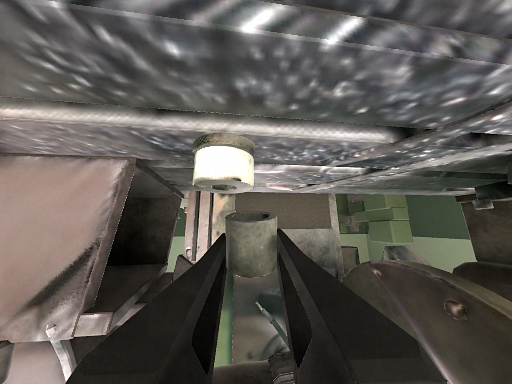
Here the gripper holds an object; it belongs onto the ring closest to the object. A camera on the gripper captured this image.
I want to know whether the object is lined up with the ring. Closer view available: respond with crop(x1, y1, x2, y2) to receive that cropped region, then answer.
crop(130, 100, 360, 330)
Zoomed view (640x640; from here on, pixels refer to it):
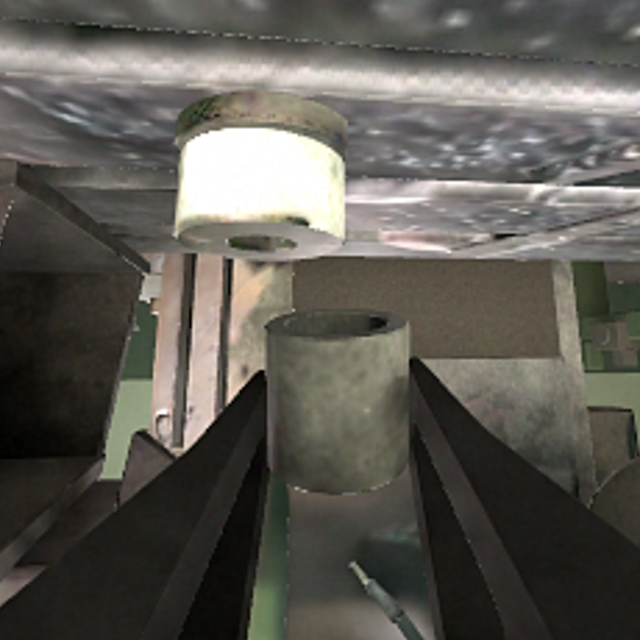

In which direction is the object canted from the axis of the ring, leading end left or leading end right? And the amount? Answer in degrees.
2 degrees left

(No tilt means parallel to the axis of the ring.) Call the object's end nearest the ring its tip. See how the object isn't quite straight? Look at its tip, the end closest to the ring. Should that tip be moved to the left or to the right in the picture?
Right

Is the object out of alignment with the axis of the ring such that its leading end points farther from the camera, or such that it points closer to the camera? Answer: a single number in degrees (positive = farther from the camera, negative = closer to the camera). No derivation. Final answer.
-16

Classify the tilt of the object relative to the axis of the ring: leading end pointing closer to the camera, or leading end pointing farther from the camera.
Closer

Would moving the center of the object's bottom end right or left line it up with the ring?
Left

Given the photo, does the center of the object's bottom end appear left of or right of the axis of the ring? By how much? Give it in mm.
18.4 mm right

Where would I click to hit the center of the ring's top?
(261, 244)

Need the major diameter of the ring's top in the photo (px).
171

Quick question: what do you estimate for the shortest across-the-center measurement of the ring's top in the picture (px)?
40

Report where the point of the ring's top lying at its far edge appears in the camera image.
(267, 260)

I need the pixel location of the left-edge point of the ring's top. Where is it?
(175, 242)

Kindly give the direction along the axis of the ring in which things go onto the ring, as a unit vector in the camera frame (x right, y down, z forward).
[-0.01, -0.98, 0.21]

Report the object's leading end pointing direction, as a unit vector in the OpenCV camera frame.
[-0.01, -1.00, -0.07]

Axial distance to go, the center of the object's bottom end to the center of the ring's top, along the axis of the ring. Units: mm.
18.7 mm

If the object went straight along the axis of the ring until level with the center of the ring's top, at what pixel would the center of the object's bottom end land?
(337, 244)
